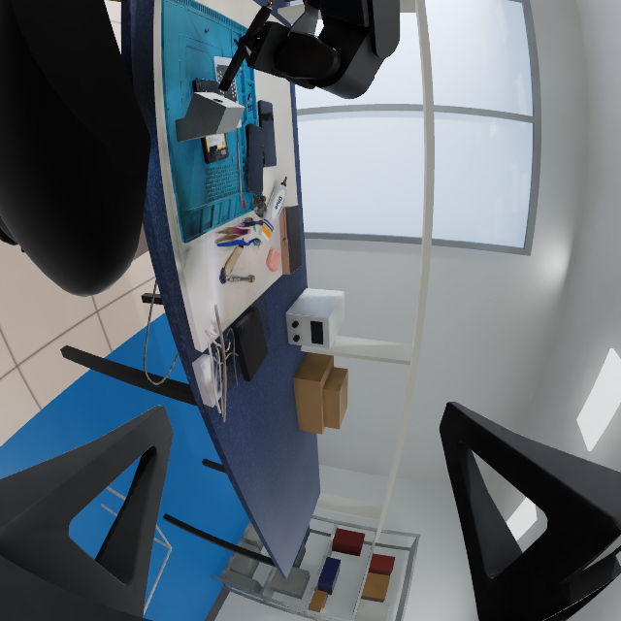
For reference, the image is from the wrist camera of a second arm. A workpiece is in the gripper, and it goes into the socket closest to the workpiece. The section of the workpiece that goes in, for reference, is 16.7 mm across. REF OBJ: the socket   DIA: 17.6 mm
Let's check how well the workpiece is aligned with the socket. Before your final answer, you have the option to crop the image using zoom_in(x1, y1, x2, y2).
zoom_in(160, 40, 260, 140)
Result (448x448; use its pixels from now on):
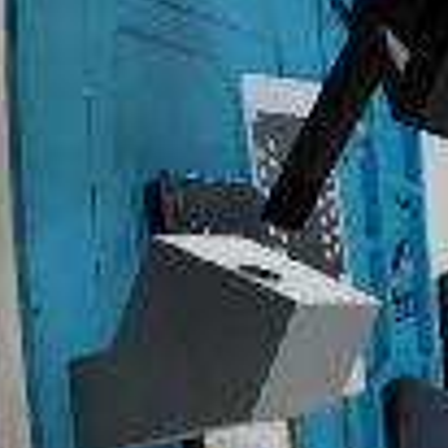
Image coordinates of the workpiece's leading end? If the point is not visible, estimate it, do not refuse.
(281,223)
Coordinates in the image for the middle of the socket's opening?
(260,272)
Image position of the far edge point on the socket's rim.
(262,267)
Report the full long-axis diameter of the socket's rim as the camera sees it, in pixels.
49 px
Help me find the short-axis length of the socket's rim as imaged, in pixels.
10 px
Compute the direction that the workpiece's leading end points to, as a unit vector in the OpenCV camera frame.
[-0.50, 0.59, 0.63]
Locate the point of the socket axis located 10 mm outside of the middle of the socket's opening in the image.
(270,246)
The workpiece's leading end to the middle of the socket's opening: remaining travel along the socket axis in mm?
19.1 mm
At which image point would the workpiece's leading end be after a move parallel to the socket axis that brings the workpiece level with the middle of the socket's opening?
(261,272)
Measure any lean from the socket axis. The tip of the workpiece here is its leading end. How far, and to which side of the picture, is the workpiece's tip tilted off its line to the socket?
3.0° to the left
